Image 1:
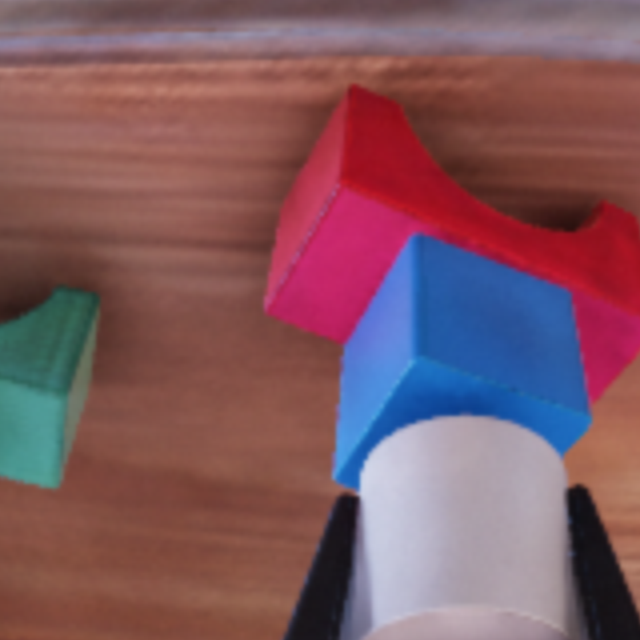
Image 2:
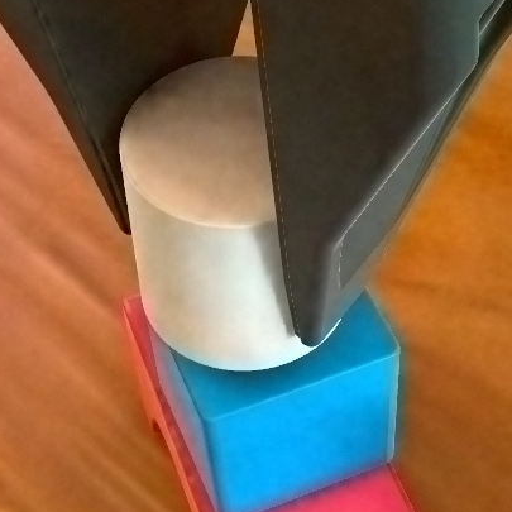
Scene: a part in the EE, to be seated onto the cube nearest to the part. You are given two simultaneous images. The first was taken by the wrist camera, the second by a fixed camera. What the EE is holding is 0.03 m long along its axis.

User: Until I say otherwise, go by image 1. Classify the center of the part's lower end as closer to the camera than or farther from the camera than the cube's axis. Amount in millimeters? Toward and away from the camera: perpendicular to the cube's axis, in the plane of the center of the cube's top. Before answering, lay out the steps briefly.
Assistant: Image 1: leading end at (463, 483), cube at (460, 452)
Image 2: leading end at (245, 285), cube at (264, 308)
Let g be the gap along the axis, d the offset away from image 1's camera, and s the offset to the right in image 1
s ≈ 0.4 mm
In image 1 it looks 4.3 mm out along the axis: 0.75 g + 0.66 d = 4.3
In image 2 it looks -2.4 mm across the axis (right is positive): 0.68 d - 0.74 s = -2.4
Solving: g = 8.5 mm, d = -3.1 mm
So: Closer, 3.1 mm

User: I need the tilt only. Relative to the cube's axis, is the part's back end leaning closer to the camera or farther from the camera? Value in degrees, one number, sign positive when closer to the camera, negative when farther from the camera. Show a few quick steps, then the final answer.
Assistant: If it were straight, the part would be seen about 50° from end-on
It's seen about 51° from end-on
Its back end leans 51 - 50 = 1° farther from the camera, so its leading end points closer to the camera
So: -1

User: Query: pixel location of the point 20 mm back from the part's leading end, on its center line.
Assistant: (464, 604)

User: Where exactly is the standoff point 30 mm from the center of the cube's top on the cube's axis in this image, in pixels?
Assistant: (464, 626)

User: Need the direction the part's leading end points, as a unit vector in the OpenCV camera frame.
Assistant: [0.03, -0.64, 0.77]

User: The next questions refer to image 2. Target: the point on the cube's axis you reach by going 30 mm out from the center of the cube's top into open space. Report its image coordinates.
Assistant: (254, 167)

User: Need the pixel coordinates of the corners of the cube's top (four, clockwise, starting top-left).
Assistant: (133, 268), (319, 205), (404, 351), (202, 424)

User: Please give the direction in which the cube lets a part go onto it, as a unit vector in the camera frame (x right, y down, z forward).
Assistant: [0.07, 0.66, 0.75]

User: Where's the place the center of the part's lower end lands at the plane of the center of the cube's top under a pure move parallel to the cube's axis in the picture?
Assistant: (248, 321)

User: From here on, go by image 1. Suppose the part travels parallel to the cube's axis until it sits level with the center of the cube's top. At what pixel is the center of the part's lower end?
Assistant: (462, 438)
